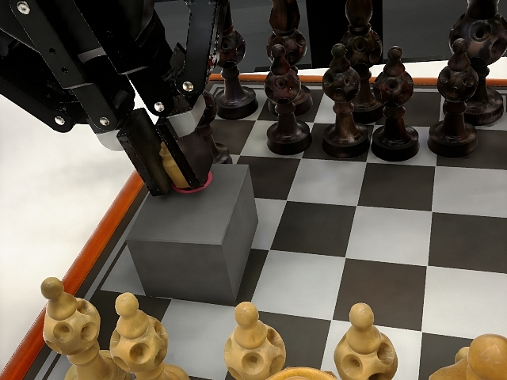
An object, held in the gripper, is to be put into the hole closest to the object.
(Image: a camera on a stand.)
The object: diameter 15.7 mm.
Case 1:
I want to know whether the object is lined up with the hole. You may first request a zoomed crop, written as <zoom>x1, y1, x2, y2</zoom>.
<zoom>130, 120, 230, 220</zoom>
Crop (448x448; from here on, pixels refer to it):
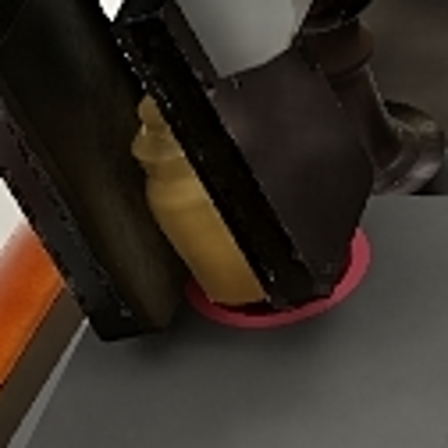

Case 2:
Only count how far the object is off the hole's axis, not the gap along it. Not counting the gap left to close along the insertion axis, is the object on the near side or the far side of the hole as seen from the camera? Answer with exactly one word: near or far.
near

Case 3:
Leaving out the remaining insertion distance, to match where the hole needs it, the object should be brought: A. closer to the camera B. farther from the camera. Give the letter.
B

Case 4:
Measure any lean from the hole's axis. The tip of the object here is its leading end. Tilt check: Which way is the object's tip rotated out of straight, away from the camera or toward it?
The tip is rotated 6° toward the camera.

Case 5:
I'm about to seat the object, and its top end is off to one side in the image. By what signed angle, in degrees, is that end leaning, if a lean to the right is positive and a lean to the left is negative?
-13°

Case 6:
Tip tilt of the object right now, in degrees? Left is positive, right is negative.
-13°
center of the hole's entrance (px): [276, 265]
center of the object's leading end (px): [265, 264]
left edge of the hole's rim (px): [200, 284]
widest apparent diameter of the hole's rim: 156 px
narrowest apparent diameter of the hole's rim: 92 px
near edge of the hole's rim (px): [288, 311]
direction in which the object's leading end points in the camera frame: [0.37, 0.74, 0.55]
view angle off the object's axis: 60 degrees
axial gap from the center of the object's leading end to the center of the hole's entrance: 2.0 mm
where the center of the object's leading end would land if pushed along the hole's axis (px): [269, 278]
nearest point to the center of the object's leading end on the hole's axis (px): [272, 251]
